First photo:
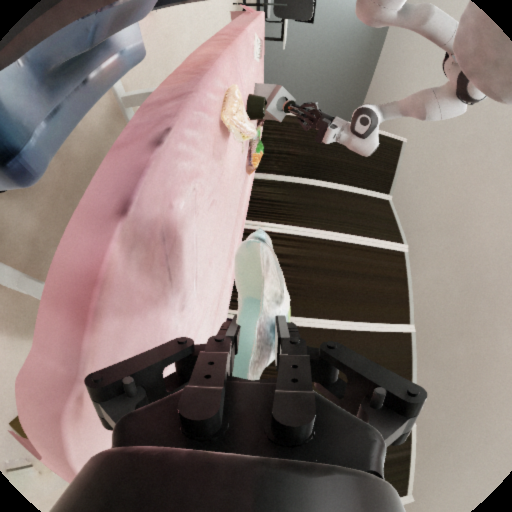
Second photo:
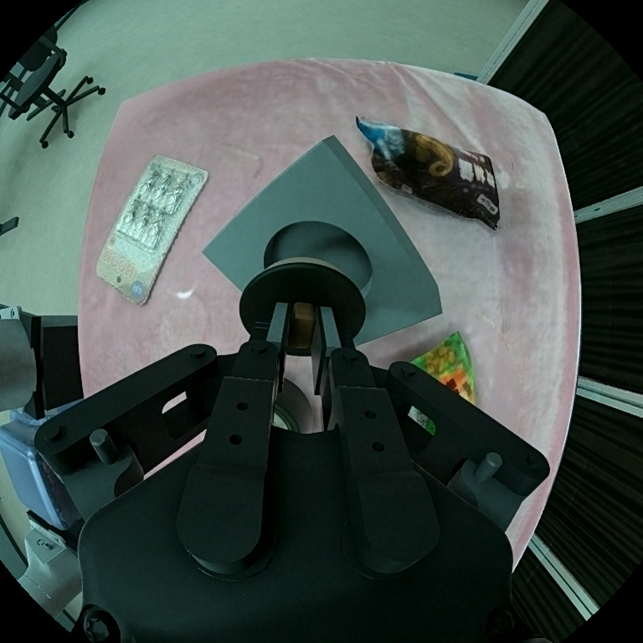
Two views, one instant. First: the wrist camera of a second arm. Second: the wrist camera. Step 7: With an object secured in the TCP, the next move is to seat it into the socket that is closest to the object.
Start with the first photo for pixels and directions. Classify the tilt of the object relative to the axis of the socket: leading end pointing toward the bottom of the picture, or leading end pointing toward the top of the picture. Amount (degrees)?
12° up
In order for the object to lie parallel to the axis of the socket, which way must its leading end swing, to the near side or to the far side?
far side
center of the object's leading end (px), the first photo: x=287, y=105
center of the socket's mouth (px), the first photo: x=282, y=104
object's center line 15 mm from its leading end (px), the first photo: x=290, y=107
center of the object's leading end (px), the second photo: x=303, y=299
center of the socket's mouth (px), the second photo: x=316, y=272
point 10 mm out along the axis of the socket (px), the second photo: x=311, y=282
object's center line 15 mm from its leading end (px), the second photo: x=301, y=320
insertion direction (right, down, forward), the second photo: [0.22, -0.68, 0.70]
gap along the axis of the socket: 26.5 mm
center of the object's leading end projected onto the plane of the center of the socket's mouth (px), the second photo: x=315, y=271
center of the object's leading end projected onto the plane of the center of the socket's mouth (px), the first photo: x=282, y=103
